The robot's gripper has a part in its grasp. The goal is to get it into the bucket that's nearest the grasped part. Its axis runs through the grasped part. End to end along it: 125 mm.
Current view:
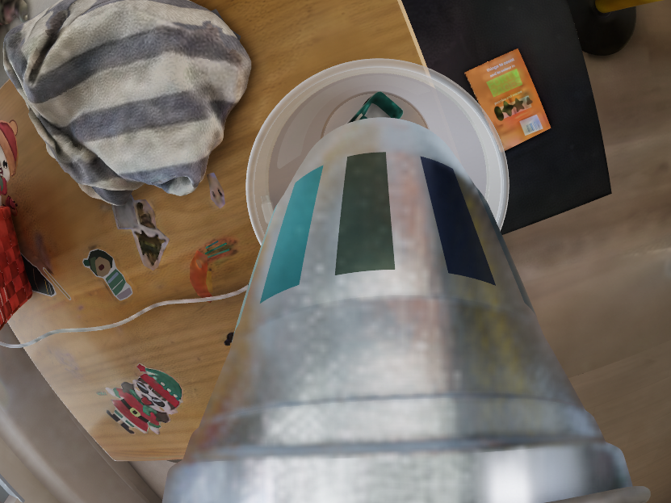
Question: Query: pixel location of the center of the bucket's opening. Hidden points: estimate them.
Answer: [377, 197]
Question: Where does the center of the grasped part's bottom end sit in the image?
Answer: [379, 190]
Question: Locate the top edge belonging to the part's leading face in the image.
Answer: [379, 115]
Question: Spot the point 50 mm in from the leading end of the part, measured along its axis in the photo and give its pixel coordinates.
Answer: [385, 289]
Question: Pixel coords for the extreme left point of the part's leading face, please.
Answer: [297, 192]
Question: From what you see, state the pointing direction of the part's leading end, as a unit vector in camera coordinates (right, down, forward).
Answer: [-0.06, -0.60, 0.80]
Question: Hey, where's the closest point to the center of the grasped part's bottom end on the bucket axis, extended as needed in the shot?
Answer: [377, 206]
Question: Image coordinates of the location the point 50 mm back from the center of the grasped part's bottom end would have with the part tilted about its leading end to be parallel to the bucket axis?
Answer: [380, 238]
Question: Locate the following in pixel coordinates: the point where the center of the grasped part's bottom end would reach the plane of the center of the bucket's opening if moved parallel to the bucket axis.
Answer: [378, 183]
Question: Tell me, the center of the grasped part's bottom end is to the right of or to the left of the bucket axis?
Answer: right
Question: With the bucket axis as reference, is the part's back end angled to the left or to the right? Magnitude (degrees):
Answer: right, 1°
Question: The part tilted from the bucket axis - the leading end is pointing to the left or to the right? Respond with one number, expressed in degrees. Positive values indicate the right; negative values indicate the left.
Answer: -1
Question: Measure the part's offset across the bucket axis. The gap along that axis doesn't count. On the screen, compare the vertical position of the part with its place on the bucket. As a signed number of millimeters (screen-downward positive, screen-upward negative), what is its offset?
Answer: -6.2 mm
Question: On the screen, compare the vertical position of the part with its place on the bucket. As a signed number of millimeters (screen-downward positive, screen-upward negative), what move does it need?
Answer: +6.2 mm
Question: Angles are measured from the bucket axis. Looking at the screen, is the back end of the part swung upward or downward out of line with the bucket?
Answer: downward
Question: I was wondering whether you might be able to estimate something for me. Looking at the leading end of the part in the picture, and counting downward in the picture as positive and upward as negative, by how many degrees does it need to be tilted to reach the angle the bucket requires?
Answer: +20°
